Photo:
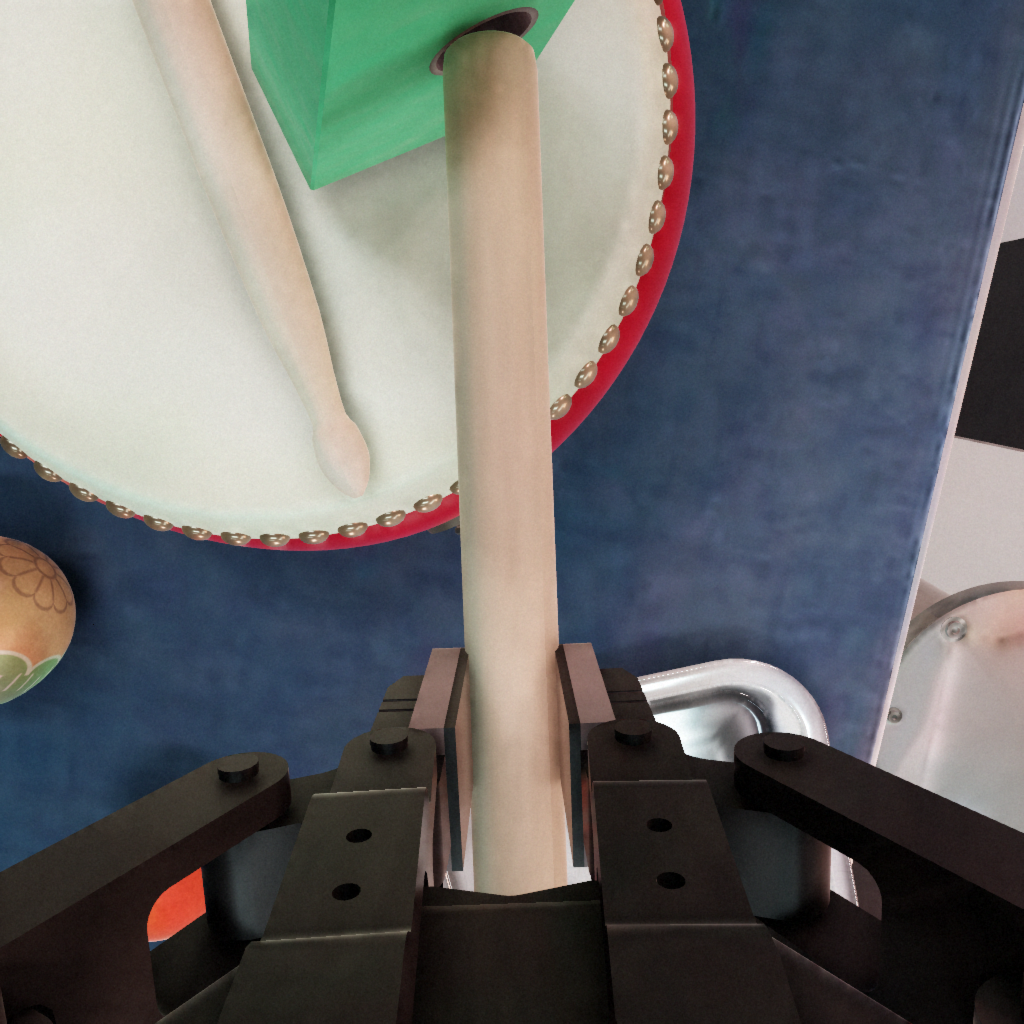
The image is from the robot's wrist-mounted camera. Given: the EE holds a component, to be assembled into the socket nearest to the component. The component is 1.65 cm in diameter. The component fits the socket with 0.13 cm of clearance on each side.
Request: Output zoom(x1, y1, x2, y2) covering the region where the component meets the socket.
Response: zoom(290, 0, 680, 390)
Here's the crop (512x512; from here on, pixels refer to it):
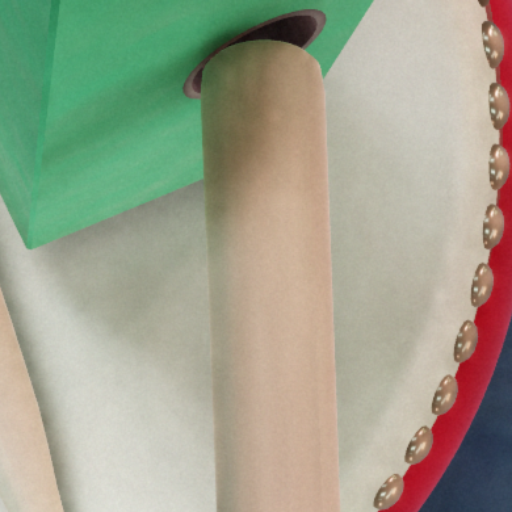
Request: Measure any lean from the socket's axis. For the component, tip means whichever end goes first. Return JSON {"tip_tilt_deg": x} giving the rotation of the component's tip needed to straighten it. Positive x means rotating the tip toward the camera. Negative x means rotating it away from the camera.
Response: {"tip_tilt_deg": 13}
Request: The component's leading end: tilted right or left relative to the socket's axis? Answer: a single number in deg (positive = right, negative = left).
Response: 21
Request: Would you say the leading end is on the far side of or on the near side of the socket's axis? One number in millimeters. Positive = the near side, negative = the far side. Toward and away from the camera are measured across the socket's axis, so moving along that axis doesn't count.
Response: 7.1
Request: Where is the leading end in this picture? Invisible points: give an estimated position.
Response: (261, 60)
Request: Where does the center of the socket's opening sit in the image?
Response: (254, 56)
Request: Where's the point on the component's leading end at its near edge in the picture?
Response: (253, 30)
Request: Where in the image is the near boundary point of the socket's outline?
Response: (245, 35)
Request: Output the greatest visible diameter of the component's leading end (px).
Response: 112
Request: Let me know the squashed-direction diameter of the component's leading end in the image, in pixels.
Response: 57
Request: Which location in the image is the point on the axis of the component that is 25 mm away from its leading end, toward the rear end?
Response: (268, 248)
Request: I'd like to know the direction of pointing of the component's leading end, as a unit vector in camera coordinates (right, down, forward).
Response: [-0.04, -1.00, -0.01]
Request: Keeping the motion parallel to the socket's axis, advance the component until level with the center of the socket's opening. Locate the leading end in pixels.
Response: (251, 38)
